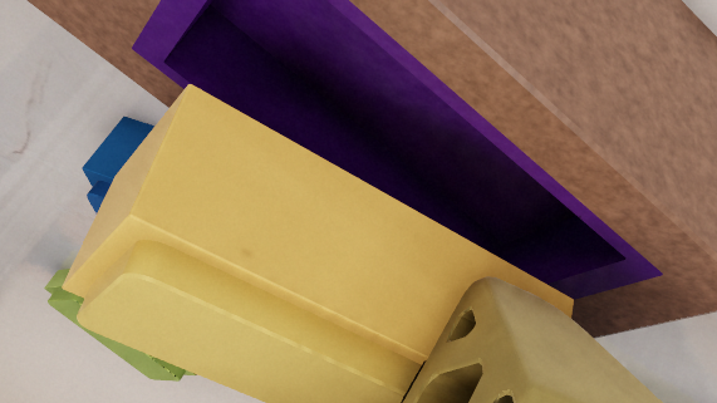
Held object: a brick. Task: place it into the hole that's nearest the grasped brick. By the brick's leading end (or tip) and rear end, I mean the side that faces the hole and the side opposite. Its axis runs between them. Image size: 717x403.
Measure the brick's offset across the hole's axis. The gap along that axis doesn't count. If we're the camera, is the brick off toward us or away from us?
away from us
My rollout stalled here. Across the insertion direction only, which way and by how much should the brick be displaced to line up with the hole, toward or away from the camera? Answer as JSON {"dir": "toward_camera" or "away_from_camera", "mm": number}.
{"dir": "toward_camera", "mm": 6}
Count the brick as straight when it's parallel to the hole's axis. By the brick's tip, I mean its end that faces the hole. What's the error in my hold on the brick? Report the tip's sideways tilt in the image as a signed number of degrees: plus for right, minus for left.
-11°
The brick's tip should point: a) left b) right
b
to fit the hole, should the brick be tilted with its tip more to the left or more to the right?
right
